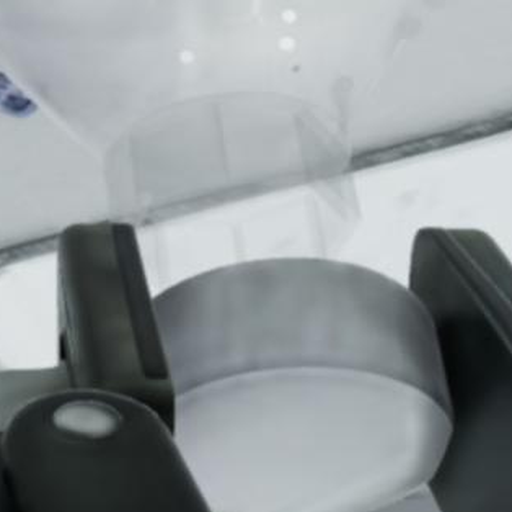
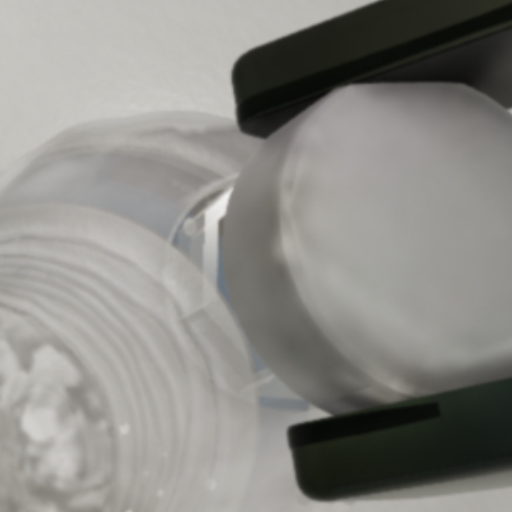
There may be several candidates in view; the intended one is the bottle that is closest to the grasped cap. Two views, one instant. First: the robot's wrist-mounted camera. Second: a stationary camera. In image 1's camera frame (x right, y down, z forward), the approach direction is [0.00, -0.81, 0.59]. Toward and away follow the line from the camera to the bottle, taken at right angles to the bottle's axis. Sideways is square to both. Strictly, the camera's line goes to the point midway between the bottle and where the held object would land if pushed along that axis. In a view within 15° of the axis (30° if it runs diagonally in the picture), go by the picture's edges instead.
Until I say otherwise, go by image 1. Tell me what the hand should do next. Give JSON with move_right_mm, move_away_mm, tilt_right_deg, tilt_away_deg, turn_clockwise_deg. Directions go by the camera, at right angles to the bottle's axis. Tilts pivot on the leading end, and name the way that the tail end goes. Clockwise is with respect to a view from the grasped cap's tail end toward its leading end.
{"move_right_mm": -2.0, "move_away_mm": -0.6, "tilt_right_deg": 1, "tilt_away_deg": 5, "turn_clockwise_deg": 0}
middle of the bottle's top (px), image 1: [235, 237]
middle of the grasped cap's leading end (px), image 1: [273, 342]
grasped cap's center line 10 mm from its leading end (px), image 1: [286, 436]
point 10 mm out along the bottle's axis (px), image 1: [249, 327]
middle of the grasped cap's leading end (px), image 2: [367, 267]
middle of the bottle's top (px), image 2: [314, 271]
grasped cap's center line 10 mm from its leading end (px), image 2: [425, 238]
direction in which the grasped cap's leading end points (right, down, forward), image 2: [-0.32, 0.27, 0.91]
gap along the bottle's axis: 0.012 m
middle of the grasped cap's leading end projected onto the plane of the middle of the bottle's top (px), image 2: [316, 292]
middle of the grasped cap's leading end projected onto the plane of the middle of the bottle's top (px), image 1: [257, 238]
